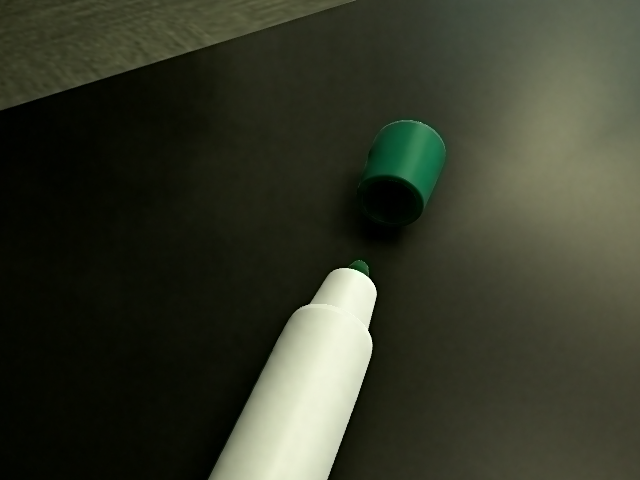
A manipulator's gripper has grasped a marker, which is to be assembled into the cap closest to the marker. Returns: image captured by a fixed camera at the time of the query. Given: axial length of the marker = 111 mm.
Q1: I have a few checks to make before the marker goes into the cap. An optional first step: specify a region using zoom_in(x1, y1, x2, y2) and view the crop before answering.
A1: zoom_in(250, 90, 620, 460)
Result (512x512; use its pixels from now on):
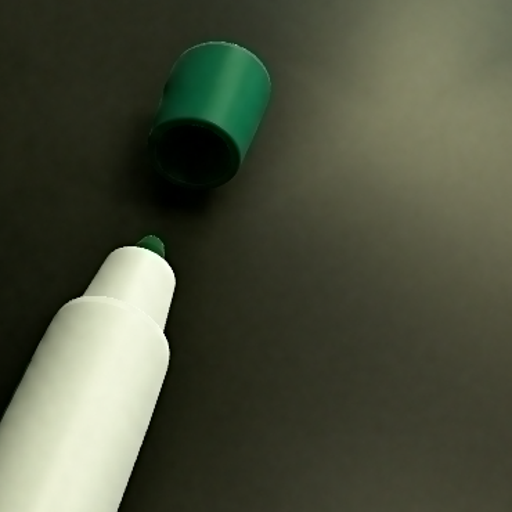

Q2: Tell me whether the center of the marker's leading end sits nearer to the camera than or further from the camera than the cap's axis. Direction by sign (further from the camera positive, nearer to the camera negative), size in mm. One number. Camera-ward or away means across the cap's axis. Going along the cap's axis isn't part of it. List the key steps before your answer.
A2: Leading end at (153,242), cap at (192,155)
Gap along the axis ≈ 23.9 mm
Pushed straight in, it lands at (193,148)
Its miss has a component of 6.4 px nearer to the camera
Scale that way ≈ 4.4 px/mm
Offset = 6.4 / 4.4 = 1.5 mm
Final answer: -1.5

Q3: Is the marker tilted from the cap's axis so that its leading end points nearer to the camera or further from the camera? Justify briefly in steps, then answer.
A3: If it were straight, the marker would be seen about 47° from end-on
It's seen about 45° from end-on
Its rear end leans 47 - 45 = 2° nearer to the camera, so its leading end points further from the camera
Final answer: Further
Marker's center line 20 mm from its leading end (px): (113,334)
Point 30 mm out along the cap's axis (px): (142,276)
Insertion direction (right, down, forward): [0.32, -0.65, 0.69]
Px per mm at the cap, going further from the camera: 4.4
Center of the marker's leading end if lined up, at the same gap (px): (153,249)
